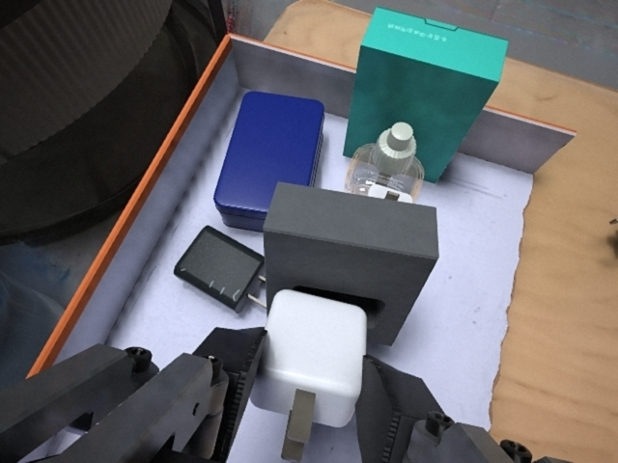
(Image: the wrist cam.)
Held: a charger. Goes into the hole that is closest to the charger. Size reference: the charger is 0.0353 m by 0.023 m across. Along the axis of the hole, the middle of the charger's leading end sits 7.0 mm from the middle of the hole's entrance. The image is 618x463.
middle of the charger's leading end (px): (317, 314)
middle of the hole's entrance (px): (336, 308)
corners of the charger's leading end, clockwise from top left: (282, 285), (364, 304), (350, 340), (274, 322)
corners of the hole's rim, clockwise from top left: (293, 284), (387, 301), (374, 329), (291, 314)
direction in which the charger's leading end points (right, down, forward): [0.14, -0.56, 0.81]
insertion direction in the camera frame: [0.17, -0.75, 0.64]
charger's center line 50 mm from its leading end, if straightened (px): (292, 456)
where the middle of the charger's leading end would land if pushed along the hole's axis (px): (320, 298)
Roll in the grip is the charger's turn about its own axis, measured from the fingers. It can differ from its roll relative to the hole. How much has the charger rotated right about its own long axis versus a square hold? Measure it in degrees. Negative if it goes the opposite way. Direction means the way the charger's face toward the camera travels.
0
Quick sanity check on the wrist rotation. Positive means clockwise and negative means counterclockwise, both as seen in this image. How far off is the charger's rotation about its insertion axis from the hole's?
5°
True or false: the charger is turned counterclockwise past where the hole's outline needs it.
False
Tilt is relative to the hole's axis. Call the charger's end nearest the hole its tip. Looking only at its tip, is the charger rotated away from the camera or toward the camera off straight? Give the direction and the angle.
Away from the camera, 15°
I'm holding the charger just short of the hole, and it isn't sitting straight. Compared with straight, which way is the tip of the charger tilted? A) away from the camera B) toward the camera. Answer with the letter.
A
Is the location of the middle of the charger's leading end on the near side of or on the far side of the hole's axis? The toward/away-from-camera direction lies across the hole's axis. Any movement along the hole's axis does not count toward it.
near side
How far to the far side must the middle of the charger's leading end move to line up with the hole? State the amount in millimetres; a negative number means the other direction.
5.2
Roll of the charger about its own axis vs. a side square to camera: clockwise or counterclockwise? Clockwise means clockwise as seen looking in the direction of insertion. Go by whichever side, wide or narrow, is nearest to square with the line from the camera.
clockwise
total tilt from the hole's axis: 15°
